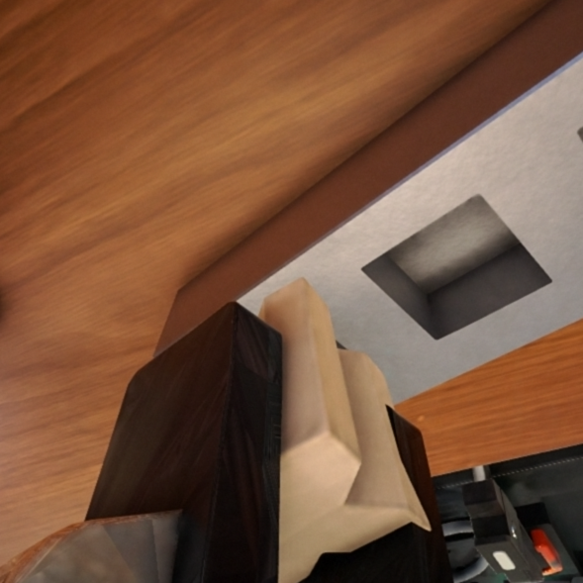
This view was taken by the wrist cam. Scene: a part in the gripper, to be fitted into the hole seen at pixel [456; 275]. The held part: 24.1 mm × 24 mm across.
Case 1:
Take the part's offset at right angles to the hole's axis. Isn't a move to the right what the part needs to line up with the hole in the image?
Yes
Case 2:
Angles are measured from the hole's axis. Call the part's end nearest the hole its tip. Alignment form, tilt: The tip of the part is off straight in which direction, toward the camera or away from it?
The tip is off straight by 3° away from the camera.
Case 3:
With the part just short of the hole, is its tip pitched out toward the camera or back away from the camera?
Back away from the camera
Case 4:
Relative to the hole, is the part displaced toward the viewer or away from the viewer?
Toward the viewer
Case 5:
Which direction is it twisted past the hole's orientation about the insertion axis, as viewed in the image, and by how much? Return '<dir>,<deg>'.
clockwise,11
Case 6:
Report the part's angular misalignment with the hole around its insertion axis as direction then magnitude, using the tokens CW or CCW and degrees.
CW 11
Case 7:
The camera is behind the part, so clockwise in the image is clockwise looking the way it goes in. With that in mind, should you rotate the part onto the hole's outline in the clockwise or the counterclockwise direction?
Rotate it in the counterclockwise direction.
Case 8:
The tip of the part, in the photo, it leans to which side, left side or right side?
left
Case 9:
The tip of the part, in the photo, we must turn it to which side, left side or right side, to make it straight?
right
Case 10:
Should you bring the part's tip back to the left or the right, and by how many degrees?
The right, 9°
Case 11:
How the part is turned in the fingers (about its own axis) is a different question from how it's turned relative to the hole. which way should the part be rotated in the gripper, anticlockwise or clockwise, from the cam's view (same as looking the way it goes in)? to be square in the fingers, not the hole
anticlockwise
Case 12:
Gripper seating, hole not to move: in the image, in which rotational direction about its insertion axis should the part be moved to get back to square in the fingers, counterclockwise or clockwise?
Counterclockwise
